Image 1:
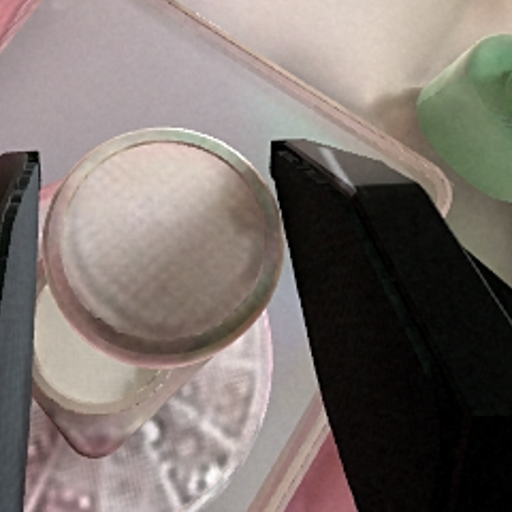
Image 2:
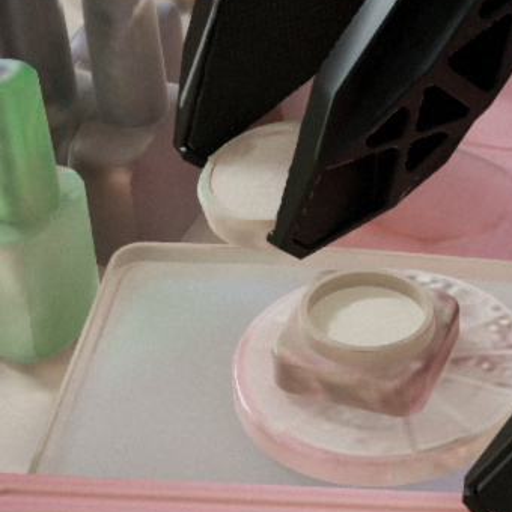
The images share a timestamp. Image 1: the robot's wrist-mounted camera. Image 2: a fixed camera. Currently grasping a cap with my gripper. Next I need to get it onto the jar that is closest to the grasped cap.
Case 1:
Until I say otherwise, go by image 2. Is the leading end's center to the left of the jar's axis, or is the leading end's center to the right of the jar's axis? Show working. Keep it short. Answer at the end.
Leading end at [288, 196], jar at [365, 308]
Gap along the axis ≈ 23.4 mm
Pushed straight on, it lands at [296, 298]
Its miss has a component of 68.9 px left
Scale that way ≈ 5.32 px/mm
Offset = 68.9 / 5.32 = 13.0 mm
So: Left

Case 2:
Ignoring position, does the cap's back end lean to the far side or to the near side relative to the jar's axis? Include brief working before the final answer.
Leading end at [288, 196]
10 mm back along its center line: [274, 152]
If it were straight, that would be at [285, 150]
The difference has a component of 1.3 px to the near side
At about 3.11 px/mm, that's 1.3 / 3.11 = 0.4 mm
Its back end leans asin(0.4 / 10) = 2° that way, so its leading end points to the far side
So: Near side

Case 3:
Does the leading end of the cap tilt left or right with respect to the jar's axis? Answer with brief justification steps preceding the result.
Leading end at [288, 196]
10 mm back along its center line: [274, 152]
If it were straight, that would be at [285, 150]
The difference has a component of 10.6 px left
At about 5.69 px/mm, that's 10.6 / 5.69 = 1.9 mm
Its back end leans asin(1.9 / 10) = 11° that way, so its leading end points right
So: Right

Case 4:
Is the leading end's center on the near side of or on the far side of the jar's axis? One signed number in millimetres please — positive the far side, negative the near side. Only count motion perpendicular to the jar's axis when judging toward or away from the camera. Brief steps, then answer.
Leading end at [288, 196], jar at [365, 308]
Gap along the axis ≈ 23.4 mm
Pushed straight on, it lands at [296, 298]
Its miss has a component of 13.5 px to the far side
Scale that way ≈ 3.28 px/mm
Offset = 13.5 / 3.28 = 4.1 mm
So: 4.1
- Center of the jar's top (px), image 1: [101, 325]
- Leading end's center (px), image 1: [161, 248]
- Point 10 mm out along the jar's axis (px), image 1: [97, 326]
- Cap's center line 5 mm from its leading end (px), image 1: [164, 237]
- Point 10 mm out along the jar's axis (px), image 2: [364, 265]
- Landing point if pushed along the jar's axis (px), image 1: [159, 259]
